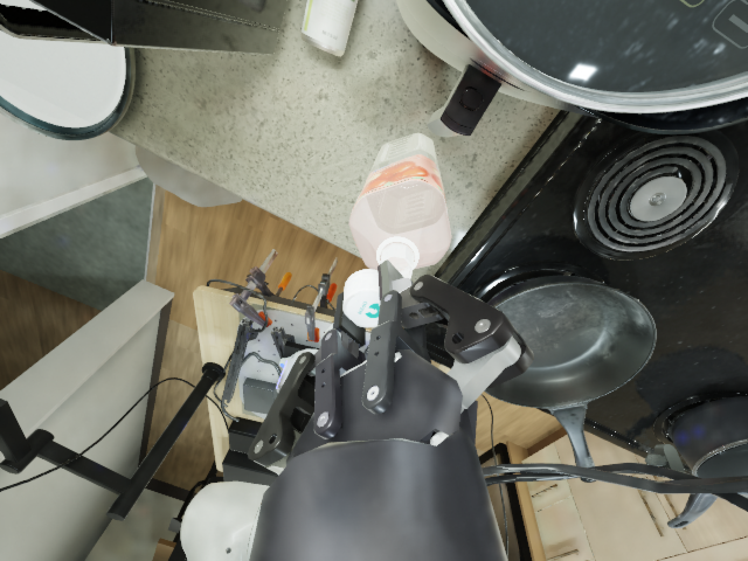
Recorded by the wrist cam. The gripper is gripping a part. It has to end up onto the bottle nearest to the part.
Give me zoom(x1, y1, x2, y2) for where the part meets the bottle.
zoom(320, 220, 450, 350)
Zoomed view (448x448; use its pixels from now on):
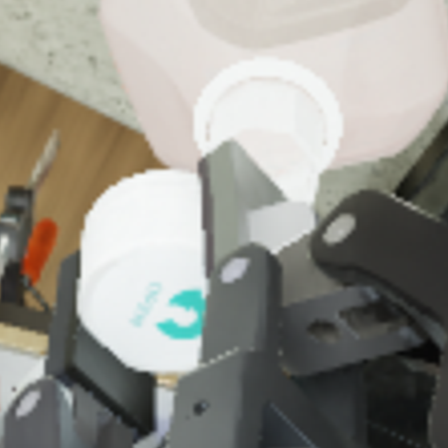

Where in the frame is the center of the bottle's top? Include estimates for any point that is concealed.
(261, 173)

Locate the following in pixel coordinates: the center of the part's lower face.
(166, 239)

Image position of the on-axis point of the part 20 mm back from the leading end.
(167, 303)

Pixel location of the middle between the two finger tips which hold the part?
(175, 230)

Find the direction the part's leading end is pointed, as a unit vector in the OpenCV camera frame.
[-0.02, -0.54, 0.84]

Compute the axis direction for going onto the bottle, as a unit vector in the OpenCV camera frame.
[0.12, -0.55, 0.83]

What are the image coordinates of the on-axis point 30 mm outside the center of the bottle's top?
(250, 258)

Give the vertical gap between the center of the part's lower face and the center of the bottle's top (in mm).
25.0 mm

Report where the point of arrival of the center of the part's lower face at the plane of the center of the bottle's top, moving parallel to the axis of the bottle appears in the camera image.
(183, 170)

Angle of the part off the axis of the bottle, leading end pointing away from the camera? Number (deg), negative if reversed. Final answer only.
2

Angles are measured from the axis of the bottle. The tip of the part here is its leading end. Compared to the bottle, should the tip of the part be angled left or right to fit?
Right.
